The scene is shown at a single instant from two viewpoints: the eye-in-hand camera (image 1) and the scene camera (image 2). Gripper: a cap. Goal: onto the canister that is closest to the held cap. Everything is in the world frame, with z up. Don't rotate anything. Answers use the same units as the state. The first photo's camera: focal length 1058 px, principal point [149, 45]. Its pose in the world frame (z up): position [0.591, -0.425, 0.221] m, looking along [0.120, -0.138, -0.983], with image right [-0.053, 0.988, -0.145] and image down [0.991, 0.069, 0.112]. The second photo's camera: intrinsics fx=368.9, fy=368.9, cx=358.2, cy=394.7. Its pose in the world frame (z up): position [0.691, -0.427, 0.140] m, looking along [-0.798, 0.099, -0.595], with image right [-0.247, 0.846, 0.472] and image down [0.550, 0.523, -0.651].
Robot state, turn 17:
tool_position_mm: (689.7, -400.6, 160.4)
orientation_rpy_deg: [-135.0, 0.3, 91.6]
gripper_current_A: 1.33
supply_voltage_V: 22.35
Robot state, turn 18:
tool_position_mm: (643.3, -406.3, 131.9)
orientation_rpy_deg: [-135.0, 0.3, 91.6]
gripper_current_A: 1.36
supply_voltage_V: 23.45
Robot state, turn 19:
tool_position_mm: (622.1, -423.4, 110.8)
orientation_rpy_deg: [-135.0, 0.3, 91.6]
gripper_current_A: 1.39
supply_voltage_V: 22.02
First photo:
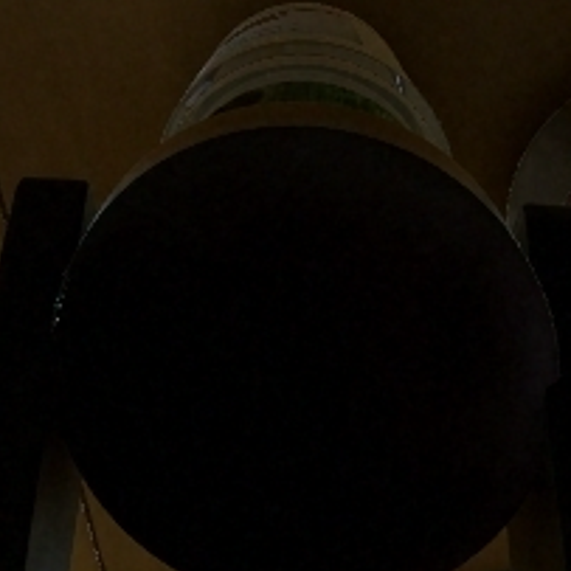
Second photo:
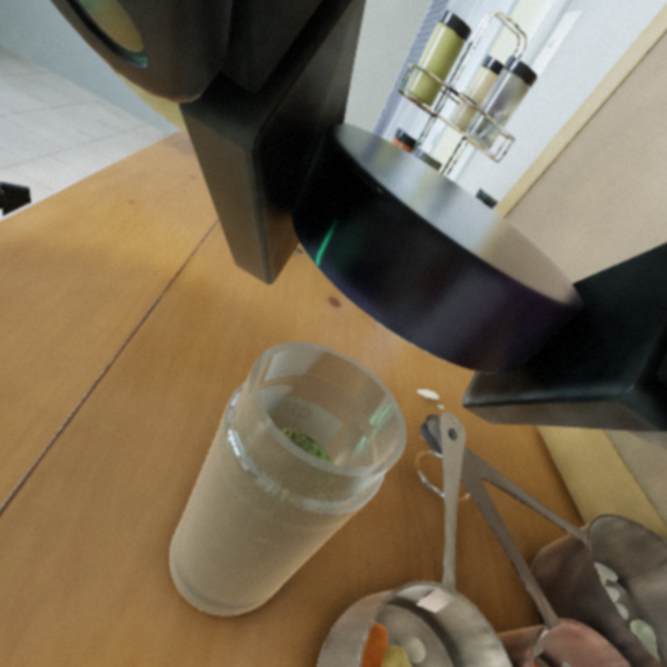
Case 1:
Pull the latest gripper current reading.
1.39 A

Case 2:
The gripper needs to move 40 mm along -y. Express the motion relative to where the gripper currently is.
(0.0, -40.0, 0.0)
